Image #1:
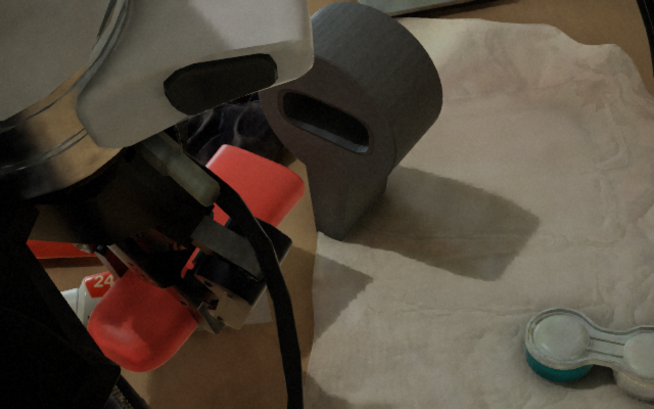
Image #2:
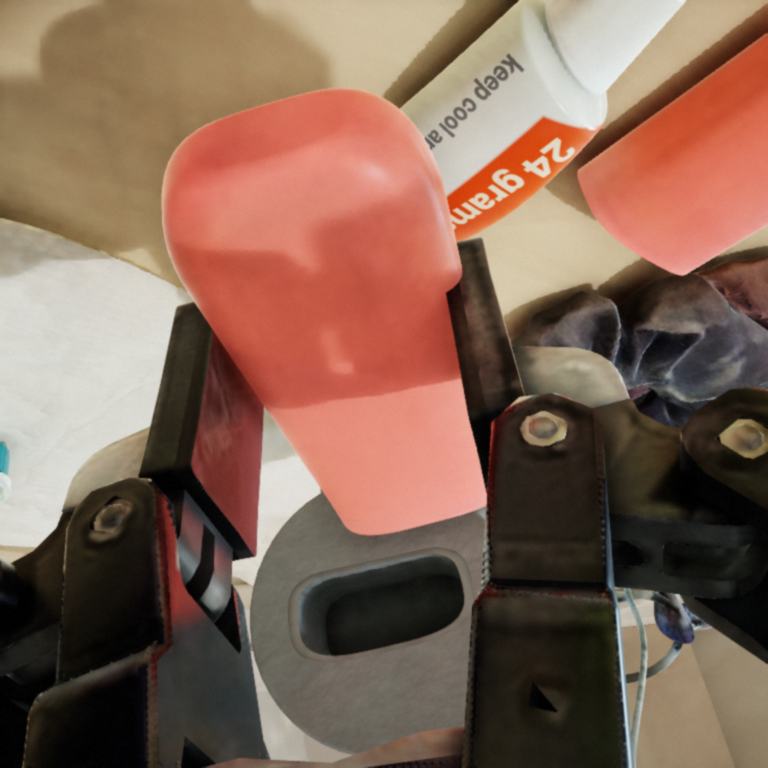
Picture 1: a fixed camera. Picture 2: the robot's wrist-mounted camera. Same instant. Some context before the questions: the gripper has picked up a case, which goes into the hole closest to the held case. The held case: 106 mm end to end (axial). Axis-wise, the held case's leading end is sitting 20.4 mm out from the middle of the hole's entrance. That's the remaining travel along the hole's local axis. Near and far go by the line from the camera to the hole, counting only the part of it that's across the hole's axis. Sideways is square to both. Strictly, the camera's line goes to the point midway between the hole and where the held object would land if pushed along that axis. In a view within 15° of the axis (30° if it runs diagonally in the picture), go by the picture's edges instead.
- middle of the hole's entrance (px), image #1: (325, 121)
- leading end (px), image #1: (262, 169)
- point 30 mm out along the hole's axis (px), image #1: (283, 165)
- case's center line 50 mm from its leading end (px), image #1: (195, 253)
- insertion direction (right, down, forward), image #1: [0.55, -0.62, 0.56]
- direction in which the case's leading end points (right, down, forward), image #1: [0.53, -0.69, 0.50]
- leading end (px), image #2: (424, 486)
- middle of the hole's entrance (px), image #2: (379, 604)
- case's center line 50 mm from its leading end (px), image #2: (376, 381)
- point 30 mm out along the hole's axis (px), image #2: (354, 583)
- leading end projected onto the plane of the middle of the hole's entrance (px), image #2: (433, 509)
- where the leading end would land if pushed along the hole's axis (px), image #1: (290, 140)
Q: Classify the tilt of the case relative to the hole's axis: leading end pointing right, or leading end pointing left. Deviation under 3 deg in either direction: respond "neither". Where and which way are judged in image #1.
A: left
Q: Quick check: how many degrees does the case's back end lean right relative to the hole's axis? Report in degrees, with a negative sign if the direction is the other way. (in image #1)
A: 4
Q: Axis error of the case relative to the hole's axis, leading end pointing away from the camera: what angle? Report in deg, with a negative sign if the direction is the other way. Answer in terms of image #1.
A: -4
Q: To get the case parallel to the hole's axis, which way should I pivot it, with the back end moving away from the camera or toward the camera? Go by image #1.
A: toward
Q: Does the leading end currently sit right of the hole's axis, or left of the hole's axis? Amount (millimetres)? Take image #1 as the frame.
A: left, 5.1 mm
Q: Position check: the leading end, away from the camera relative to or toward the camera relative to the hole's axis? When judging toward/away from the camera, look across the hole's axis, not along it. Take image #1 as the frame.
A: away
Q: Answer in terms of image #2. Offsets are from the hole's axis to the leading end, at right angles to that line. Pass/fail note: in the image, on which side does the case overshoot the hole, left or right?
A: Right
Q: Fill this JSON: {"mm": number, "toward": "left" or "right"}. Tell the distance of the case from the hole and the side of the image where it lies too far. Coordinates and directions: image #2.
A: {"mm": 14.3, "toward": "right"}
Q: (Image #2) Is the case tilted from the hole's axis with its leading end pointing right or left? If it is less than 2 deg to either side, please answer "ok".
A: right
